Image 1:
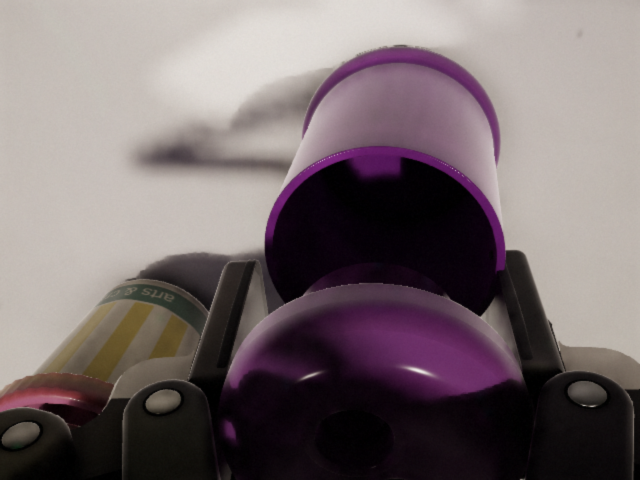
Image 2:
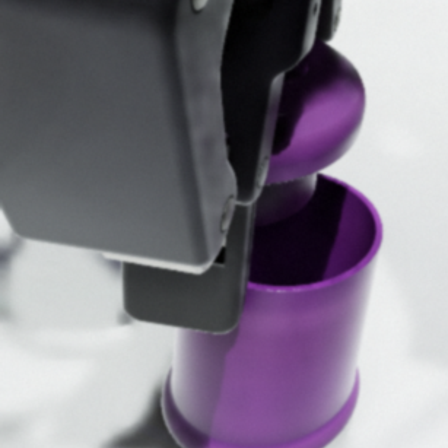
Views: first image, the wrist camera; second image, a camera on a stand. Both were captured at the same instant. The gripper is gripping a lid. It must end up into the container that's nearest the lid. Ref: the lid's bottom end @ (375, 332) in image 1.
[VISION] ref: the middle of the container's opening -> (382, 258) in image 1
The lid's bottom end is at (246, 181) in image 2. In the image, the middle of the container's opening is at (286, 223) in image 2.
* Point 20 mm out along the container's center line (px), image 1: (371, 325)
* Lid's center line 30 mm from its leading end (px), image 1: (372, 466)
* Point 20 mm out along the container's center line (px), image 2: (296, 149)
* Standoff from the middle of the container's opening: 9 mm
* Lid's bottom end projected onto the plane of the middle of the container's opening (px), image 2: (243, 213)
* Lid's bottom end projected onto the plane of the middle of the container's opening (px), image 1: (379, 304)
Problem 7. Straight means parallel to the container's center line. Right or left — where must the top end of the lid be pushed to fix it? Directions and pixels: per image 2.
It must be pushed to the right.
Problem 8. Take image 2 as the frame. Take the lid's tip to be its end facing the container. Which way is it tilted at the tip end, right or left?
right
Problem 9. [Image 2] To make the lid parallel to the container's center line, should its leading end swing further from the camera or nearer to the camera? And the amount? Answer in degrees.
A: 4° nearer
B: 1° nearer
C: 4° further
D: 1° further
A
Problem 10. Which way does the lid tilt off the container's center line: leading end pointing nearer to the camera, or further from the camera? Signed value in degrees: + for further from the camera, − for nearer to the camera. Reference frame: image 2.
+4
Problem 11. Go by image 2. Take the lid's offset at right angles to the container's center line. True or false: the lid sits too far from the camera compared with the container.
True
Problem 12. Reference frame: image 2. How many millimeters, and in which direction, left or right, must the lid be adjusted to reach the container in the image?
9 mm, right
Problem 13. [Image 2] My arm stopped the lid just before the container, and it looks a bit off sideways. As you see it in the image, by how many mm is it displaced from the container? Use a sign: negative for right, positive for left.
+9 mm
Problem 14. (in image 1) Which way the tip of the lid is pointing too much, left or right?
It points too much to the left.
